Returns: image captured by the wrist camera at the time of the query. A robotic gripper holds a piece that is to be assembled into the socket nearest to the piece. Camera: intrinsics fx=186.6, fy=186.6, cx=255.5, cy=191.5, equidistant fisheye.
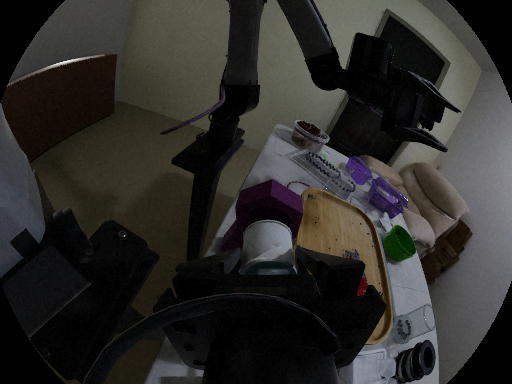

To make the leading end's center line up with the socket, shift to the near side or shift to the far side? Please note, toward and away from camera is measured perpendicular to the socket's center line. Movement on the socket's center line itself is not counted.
far side
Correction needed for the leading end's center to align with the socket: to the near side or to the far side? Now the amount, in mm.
far side, 5 mm
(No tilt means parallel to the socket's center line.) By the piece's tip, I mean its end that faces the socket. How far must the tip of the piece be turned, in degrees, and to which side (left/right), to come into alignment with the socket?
5 degrees, right
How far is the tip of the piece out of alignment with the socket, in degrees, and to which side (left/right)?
5 degrees, left
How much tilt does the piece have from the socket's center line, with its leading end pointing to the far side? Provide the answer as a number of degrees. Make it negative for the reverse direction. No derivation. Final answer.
6
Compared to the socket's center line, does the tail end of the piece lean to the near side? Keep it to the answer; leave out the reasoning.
yes
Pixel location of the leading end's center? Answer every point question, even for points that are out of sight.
(267, 237)
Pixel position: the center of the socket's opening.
(267, 223)
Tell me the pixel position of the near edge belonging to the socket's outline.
(269, 206)
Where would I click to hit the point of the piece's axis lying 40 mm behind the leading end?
(267, 271)
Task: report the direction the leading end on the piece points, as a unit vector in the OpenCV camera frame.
[0.04, -0.55, 0.83]
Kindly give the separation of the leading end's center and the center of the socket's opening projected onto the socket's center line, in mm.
23 mm
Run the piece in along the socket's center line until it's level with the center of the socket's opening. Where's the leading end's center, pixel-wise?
(269, 220)
